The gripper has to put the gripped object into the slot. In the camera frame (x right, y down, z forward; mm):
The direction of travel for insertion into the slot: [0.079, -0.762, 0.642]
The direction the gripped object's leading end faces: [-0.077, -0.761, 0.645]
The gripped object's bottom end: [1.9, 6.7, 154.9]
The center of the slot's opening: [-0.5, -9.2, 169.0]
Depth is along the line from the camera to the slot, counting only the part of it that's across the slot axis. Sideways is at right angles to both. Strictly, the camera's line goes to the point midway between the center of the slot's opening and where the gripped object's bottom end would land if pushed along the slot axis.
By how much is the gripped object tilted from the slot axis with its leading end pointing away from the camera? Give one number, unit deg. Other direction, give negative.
1
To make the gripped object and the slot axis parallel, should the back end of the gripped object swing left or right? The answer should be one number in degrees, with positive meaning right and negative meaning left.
-9
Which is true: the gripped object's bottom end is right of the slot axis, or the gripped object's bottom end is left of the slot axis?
Right
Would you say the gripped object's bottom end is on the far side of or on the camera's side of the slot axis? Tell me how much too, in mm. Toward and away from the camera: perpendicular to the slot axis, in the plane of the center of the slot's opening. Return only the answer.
Camera's side, 0.8 mm
